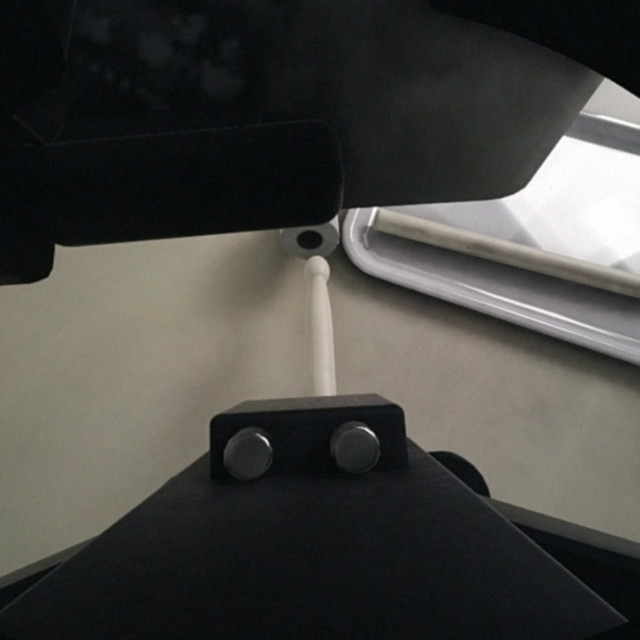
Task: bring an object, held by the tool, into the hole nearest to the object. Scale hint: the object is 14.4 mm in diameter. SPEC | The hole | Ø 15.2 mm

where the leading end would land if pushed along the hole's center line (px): (315, 240)
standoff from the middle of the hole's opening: 14.5 mm
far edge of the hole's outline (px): (310, 249)

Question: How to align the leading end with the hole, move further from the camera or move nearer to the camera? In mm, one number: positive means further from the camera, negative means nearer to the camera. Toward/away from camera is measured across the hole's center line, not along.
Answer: -0.2
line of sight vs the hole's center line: 45.3 degrees
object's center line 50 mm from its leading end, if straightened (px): (319, 333)

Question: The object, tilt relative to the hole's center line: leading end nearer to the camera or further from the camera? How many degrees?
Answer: nearer, 0.3 degrees
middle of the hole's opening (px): (309, 240)

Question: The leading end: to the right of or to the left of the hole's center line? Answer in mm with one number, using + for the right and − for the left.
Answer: 3.6

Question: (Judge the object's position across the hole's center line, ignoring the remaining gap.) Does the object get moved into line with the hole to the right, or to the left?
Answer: left

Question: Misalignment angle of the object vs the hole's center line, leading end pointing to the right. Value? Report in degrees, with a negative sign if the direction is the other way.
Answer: 0.3
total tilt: 0.5 degrees
